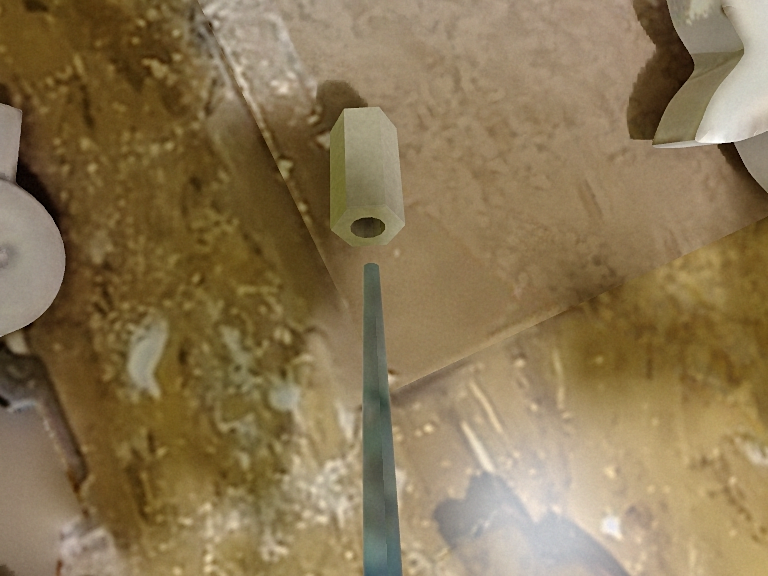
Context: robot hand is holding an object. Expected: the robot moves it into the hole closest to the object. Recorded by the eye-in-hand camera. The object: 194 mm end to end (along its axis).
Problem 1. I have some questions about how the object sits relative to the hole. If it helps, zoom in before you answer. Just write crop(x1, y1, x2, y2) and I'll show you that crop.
crop(250, 170, 500, 420)
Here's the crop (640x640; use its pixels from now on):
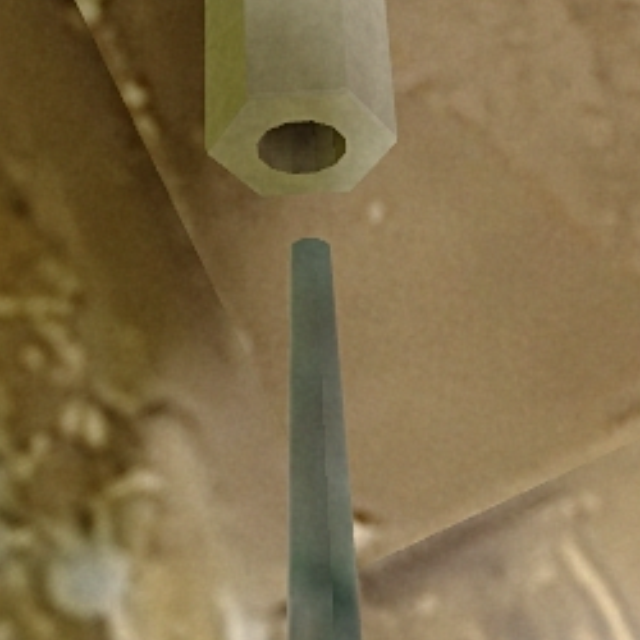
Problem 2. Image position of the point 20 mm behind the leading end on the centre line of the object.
(318, 467)
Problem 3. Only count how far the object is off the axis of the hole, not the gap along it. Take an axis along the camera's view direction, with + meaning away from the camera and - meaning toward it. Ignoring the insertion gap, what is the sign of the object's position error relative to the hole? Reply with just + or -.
-
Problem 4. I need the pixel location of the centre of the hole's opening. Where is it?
(301, 148)
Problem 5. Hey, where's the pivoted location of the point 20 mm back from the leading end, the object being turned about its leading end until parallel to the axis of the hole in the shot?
(320, 471)
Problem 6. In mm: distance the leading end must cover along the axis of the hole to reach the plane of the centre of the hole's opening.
12 mm
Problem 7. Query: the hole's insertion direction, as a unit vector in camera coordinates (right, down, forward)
[-0.05, -0.87, 0.49]
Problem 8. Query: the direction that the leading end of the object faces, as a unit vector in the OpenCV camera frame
[-0.05, -0.85, 0.52]
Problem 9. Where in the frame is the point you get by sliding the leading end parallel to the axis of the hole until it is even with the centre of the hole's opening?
(304, 135)
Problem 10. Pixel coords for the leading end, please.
(309, 249)
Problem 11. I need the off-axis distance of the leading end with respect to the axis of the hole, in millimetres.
2 mm
